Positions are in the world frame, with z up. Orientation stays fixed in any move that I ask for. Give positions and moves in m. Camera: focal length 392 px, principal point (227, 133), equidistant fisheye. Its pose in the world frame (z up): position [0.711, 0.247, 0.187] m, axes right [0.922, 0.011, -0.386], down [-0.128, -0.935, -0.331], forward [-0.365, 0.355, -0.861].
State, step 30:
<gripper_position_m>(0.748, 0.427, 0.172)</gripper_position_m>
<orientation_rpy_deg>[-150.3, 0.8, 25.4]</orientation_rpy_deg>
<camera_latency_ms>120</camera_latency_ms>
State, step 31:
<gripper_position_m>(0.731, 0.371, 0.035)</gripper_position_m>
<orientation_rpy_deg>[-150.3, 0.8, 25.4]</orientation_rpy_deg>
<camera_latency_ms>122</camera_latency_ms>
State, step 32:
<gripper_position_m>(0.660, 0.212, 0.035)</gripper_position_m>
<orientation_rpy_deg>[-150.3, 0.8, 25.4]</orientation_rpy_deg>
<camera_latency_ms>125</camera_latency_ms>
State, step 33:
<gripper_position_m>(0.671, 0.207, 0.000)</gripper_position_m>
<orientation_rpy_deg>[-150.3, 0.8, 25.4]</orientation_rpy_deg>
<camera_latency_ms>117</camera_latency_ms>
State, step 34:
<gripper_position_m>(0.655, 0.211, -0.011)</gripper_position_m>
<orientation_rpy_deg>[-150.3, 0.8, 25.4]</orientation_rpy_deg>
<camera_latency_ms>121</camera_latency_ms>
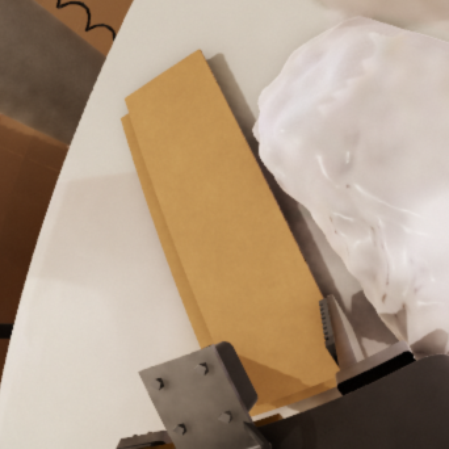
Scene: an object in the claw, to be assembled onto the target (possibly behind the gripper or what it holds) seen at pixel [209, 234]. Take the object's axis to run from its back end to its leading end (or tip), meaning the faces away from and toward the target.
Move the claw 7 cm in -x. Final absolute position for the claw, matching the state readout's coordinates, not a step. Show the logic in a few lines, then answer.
Now at (0.655, 0.211, -0.011)
Move by (-0.070, 0.000, 0.000)
x: 0.655 - 0.070 = 0.585
y: 0.211 + 0.000 = 0.211
z: -0.011 + 0.000 = -0.011
Final answer: (0.585, 0.211, -0.011)
